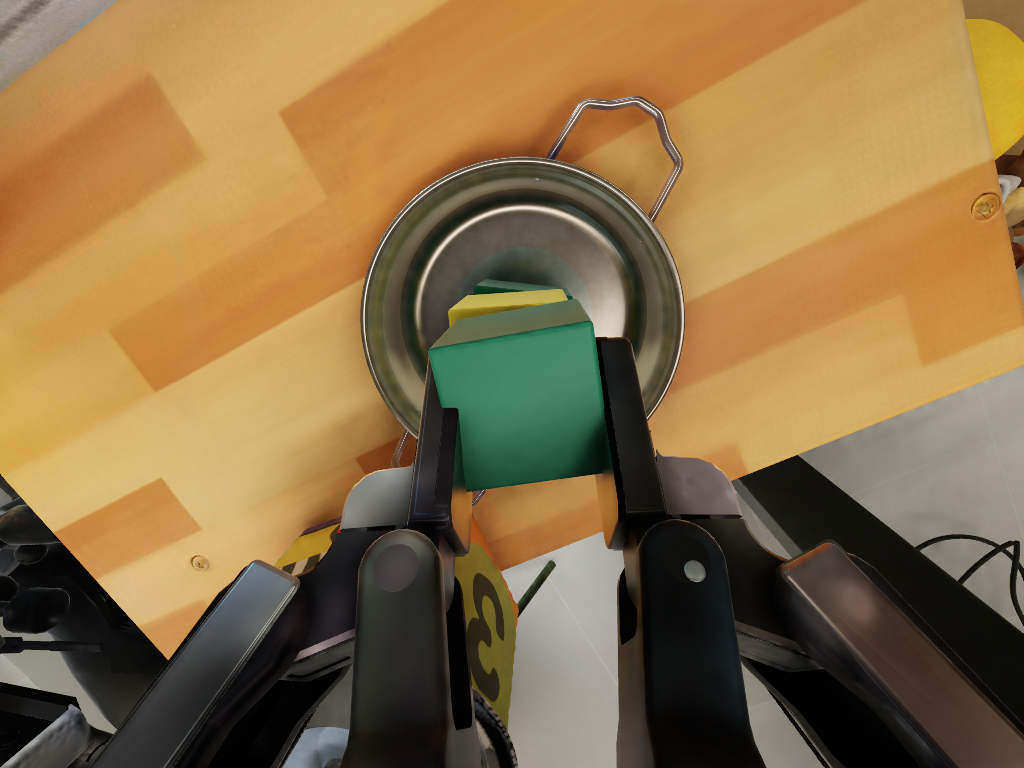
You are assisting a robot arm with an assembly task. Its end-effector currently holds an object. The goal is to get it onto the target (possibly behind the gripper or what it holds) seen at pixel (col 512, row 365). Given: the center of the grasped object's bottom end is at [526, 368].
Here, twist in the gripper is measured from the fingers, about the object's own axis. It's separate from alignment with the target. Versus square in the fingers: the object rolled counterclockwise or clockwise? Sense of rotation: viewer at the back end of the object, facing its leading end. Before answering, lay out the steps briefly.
Across its leading end, its midline runs from [467, 378] to [586, 358]
Square in the fingers, that would run from [466, 370] to [587, 365]
So it's rolled about 7° counterclockwise
Final answer: Counterclockwise
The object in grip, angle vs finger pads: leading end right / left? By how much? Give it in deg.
Right, 2 degrees
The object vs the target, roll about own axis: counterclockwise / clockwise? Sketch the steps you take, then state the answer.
Across its leading end, its midline runs from [467, 378] to [586, 358]
Matched to the target, that would run from [466, 371] to [587, 365]
So it's rolled about 6° counterclockwise
Final answer: Counterclockwise
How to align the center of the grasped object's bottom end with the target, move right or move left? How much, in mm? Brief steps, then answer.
Leading end at [526, 368], target at [512, 365]
Gap along the axis ≈ 1.2 mm
Pushed straight on, it lands at [526, 367]
Its miss has a component of 14.0 px right
Scale that way ≈ 4.1 px/mm
Offset = 14.0 / 4.1 = 3.4 mm
Final answer: Left, 3.4 mm
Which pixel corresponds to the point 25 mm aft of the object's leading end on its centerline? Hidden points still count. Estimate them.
[523, 405]
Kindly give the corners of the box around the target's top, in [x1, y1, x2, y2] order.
[446, 301, 574, 424]
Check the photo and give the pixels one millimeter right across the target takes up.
4.1
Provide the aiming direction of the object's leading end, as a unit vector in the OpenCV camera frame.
[0.05, -0.31, 0.95]
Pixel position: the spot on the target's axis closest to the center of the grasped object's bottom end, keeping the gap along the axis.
[512, 366]
